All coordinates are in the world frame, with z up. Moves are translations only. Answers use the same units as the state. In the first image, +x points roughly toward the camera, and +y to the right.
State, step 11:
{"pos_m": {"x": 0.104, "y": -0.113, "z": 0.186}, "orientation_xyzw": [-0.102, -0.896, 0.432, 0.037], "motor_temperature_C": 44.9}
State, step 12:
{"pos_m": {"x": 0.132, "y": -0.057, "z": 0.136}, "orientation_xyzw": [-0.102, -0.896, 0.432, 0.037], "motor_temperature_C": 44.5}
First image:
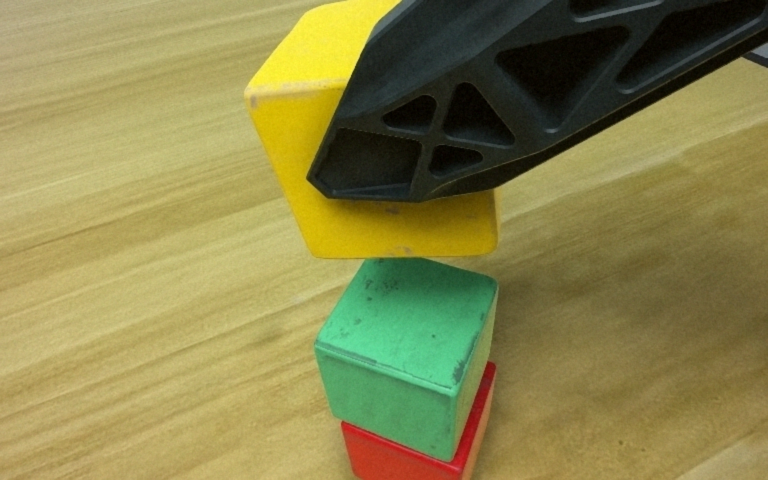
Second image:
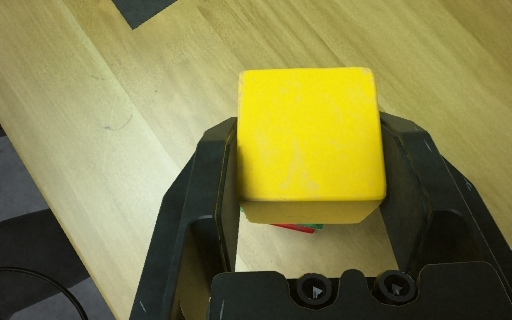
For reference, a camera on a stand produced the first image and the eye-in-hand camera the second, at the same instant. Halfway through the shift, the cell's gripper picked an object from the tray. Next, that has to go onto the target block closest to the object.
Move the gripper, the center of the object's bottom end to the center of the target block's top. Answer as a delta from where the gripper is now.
{"x": 0.004, "y": -0.003, "z": -0.035}

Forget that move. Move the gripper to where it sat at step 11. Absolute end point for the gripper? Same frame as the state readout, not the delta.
{"x": 0.104, "y": -0.113, "z": 0.186}

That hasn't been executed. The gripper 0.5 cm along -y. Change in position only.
{"x": 0.000, "y": -0.005, "z": 0.000}
